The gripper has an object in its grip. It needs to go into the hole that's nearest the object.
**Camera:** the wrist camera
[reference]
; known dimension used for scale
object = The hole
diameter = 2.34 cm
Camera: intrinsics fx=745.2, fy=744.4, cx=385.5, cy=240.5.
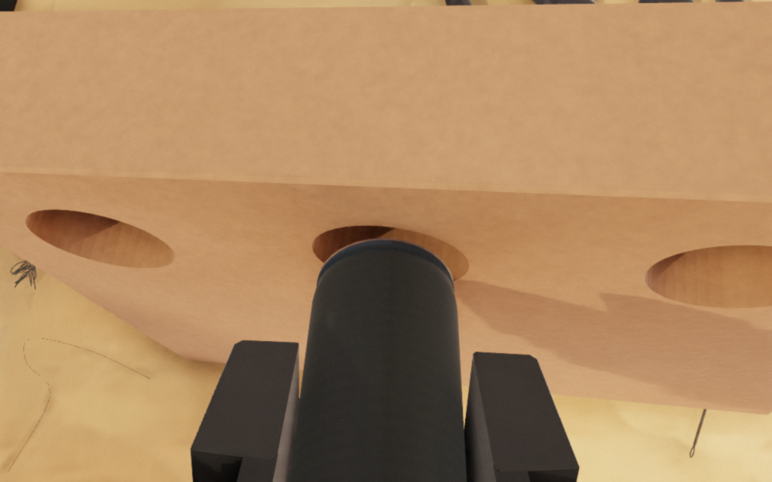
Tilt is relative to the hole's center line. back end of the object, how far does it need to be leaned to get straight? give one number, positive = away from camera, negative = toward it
+24°
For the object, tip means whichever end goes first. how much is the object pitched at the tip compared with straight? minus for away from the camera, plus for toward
-24°
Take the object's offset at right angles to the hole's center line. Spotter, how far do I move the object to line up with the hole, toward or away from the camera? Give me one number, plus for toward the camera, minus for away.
-1.9 mm
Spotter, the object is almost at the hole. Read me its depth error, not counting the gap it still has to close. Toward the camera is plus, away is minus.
+1.9 mm
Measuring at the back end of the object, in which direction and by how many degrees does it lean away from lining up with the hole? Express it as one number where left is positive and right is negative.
-4°
